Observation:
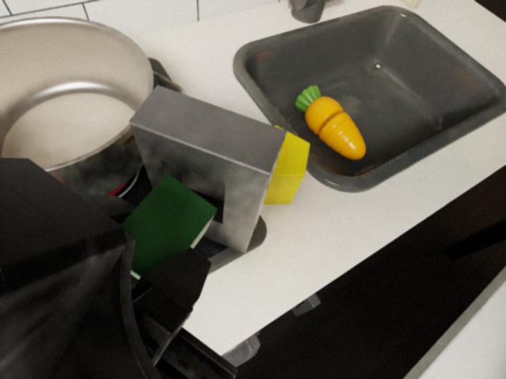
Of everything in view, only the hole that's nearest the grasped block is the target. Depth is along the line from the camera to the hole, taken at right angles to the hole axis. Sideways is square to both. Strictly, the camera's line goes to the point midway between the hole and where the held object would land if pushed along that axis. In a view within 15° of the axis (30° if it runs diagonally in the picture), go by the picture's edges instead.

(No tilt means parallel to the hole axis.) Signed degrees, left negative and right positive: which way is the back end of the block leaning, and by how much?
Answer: -11°

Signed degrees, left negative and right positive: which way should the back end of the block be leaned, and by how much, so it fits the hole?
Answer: +11°

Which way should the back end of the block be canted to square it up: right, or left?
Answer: It should be canted right.
